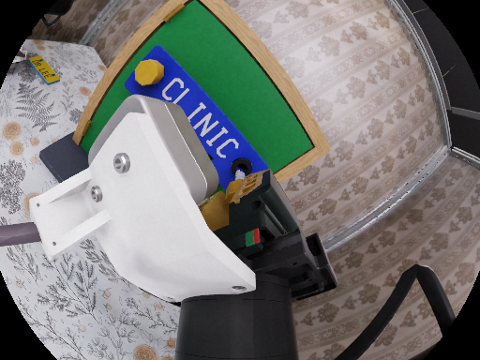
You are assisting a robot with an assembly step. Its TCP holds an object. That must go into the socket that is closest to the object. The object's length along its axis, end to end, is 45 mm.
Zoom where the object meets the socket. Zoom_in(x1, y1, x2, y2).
zoom_in(180, 110, 280, 210)
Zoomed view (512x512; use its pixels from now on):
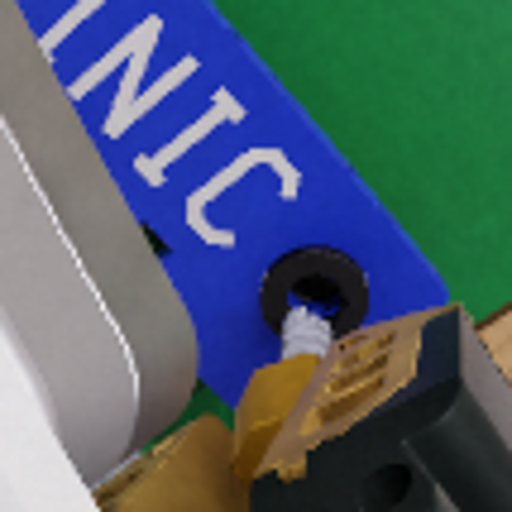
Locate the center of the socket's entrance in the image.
(314, 302)
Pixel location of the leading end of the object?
(306, 325)
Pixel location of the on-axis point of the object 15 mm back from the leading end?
(306, 367)
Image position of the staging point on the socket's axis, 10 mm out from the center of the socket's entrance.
(315, 324)
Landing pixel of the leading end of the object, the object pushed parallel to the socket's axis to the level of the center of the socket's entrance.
(305, 303)
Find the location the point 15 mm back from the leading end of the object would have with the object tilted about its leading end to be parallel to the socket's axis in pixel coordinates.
(307, 363)
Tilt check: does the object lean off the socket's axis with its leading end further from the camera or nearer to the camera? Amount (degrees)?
3 deg nearer
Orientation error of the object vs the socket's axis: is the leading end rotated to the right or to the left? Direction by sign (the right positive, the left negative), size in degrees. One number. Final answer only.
0
